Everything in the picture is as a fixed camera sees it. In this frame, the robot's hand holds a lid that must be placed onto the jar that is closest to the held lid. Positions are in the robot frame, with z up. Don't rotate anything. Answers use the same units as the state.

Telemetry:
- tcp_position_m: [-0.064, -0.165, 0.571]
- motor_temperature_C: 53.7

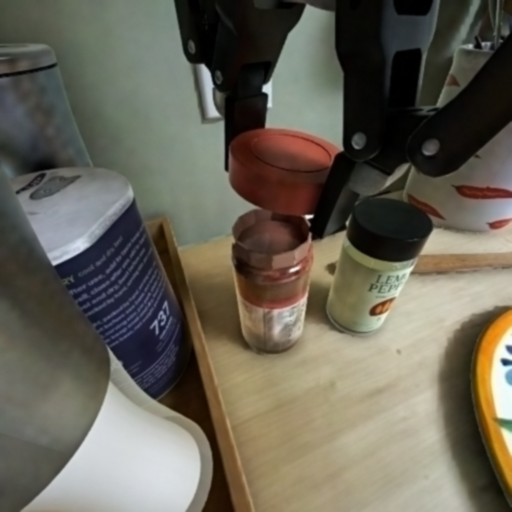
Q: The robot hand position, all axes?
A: [-0.064, -0.165, 0.571]

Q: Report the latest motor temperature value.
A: 53.7 C

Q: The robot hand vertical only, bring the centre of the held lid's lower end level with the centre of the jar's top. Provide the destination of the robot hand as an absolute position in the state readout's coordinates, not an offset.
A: [-0.064, -0.165, 0.536]

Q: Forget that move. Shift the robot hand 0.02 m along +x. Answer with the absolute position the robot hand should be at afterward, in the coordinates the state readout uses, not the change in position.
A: [-0.044, -0.165, 0.571]
